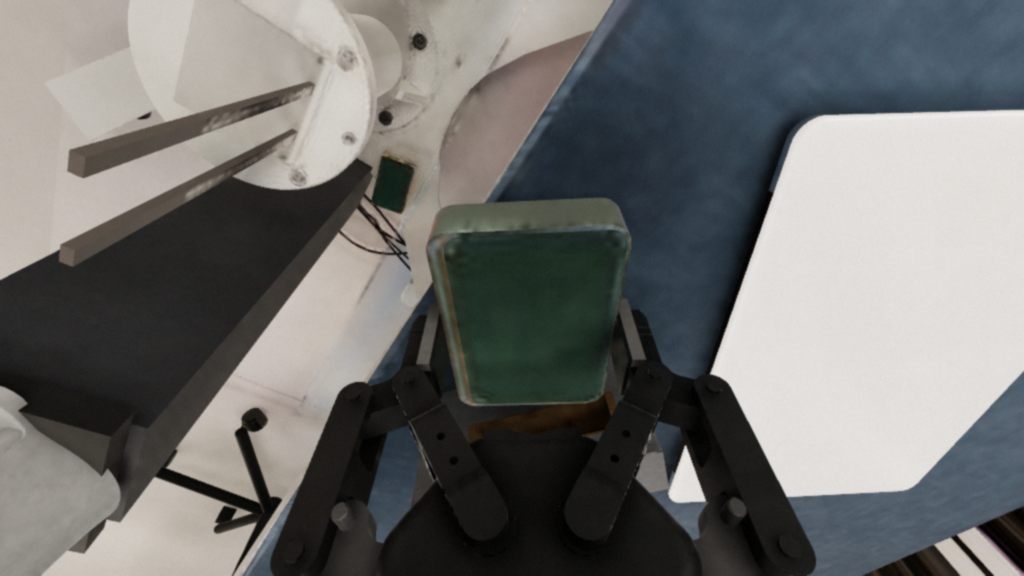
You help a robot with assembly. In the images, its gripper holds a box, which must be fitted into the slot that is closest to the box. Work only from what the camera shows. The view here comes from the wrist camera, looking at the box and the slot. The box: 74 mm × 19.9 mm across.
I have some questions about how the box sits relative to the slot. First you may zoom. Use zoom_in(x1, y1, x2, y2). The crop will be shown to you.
zoom_in(320, 130, 690, 500)
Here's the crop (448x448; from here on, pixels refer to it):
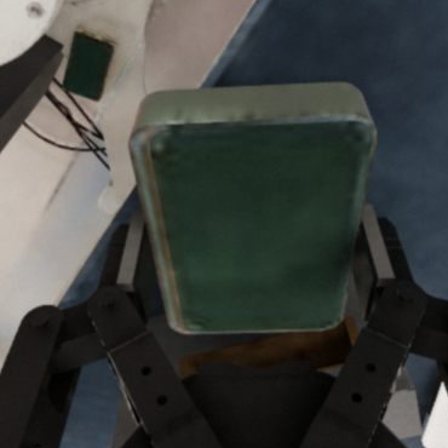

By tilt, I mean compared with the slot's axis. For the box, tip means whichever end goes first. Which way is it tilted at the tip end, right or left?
left

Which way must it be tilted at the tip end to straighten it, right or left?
right

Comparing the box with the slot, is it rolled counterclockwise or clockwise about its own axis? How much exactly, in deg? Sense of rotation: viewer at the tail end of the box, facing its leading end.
clockwise, 4°

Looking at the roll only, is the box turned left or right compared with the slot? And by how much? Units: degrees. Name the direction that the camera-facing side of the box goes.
left, 4°

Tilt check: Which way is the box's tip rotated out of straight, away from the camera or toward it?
The tip is rotated 12° away from the camera.

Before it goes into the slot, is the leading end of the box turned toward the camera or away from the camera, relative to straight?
away

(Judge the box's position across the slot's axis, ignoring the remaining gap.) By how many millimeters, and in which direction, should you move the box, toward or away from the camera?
9.5 mm toward the camera
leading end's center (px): x=254, y=314
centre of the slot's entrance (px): x=267, y=358
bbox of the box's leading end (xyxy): [180, 293, 331, 335]
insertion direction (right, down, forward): [0.30, 0.80, 0.53]
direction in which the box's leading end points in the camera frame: [0.04, 0.75, 0.66]
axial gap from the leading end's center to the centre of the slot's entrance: 19.2 mm
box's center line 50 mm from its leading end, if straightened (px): x=219, y=229
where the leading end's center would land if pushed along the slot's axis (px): x=265, y=341
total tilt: 17°
